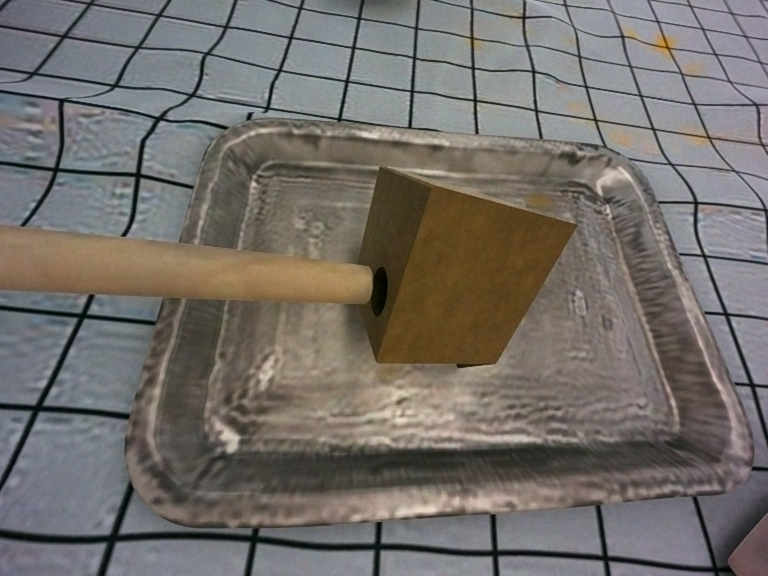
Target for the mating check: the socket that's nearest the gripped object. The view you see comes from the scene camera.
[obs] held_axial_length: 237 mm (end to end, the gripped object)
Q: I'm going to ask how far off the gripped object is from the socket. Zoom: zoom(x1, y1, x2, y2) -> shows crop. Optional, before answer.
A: zoom(260, 180, 460, 380)
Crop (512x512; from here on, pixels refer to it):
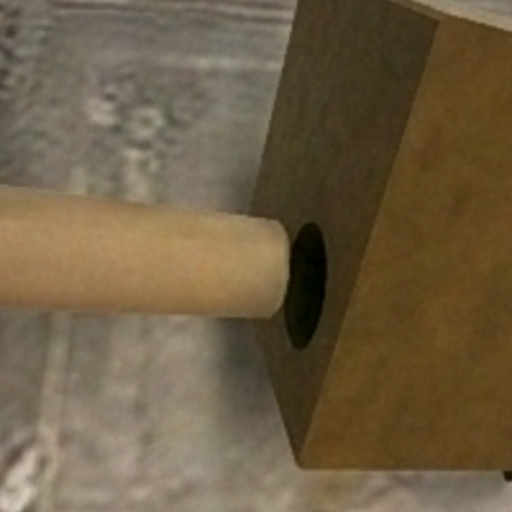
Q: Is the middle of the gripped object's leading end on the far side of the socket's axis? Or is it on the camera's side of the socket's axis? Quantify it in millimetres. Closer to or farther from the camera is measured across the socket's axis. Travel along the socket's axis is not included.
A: Far side, 0.5 mm
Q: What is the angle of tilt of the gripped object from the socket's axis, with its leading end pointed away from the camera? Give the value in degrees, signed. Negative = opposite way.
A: -4
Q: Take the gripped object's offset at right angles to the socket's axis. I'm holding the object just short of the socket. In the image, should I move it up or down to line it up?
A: down
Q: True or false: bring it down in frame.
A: True
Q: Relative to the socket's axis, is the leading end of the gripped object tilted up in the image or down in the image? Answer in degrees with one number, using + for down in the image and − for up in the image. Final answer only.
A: -1
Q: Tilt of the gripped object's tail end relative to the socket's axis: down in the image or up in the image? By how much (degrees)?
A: Down, 1°
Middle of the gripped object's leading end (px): (280, 270)
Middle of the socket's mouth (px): (303, 285)
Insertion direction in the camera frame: [0.93, 0.10, 0.34]
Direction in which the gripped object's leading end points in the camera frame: [0.96, 0.08, 0.27]
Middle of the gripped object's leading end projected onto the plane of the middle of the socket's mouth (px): (303, 272)
